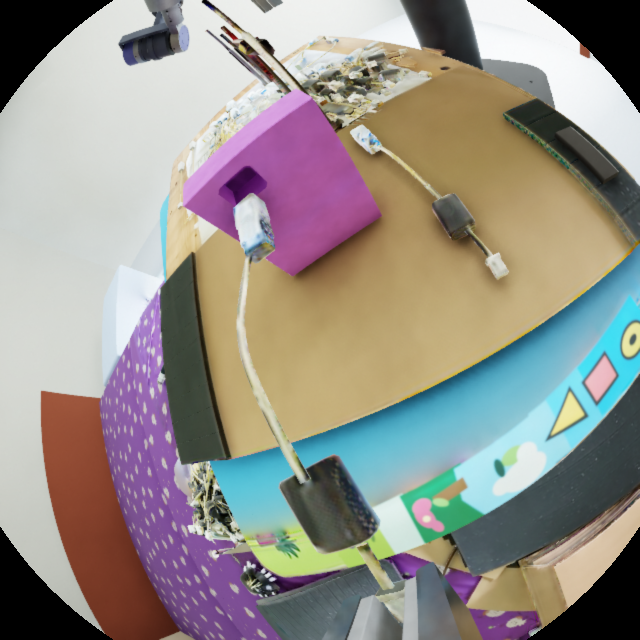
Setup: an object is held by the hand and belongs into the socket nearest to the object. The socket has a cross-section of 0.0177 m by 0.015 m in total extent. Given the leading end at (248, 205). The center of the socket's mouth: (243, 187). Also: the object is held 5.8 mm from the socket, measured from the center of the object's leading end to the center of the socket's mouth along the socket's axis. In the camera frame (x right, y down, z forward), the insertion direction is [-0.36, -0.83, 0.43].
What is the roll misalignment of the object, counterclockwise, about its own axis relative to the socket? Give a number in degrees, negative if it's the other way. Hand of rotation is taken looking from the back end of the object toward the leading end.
1
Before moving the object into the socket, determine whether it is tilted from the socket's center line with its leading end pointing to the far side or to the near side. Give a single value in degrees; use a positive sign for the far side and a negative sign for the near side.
1
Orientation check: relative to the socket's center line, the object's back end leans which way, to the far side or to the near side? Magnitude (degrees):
1 degree to the near side
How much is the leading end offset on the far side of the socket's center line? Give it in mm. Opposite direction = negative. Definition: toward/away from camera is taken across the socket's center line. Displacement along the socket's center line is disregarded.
5.7
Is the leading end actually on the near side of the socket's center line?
No
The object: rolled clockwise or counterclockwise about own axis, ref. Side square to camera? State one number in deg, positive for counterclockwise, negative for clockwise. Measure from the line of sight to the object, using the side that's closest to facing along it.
30
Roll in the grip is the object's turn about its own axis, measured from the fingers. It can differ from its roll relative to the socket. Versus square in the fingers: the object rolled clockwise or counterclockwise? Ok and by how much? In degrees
15 degrees counterclockwise
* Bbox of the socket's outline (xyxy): [215, 163, 269, 210]
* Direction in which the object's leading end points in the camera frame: [-0.34, -0.82, 0.45]
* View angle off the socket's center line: 32 degrees
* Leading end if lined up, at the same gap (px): (245, 194)
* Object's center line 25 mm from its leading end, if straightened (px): (261, 244)
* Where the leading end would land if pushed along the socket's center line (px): (246, 198)
